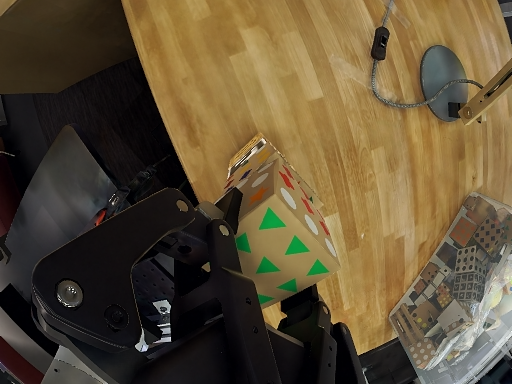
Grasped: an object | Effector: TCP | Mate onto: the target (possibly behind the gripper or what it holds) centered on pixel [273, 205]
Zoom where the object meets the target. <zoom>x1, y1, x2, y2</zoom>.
<zoom>160, 120, 350, 310</zoom>
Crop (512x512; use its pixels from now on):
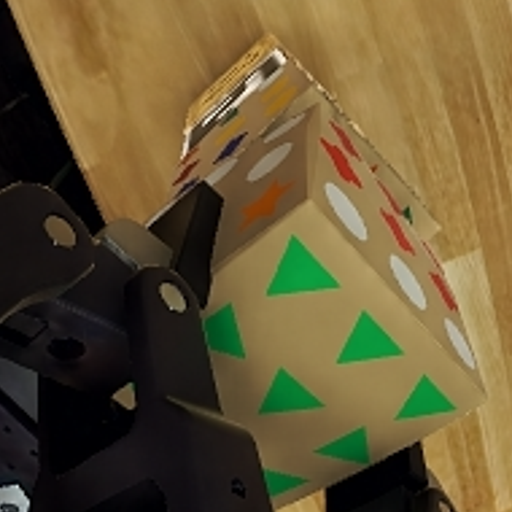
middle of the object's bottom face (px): [292, 243]
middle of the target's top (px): [305, 229]
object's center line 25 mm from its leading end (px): [292, 299]
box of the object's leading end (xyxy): [141, 96, 439, 358]
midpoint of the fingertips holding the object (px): [280, 301]
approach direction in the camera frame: [-0.06, -0.33, 0.94]
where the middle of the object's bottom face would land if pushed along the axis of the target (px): [289, 232]
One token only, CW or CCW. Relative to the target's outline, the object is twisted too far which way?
CW
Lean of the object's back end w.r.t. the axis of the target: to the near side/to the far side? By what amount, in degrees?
4.4° to the far side
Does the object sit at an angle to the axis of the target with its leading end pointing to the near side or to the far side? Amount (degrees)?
4.4° to the near side
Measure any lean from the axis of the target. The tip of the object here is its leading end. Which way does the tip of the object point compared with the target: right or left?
Right
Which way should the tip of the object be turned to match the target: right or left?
Left
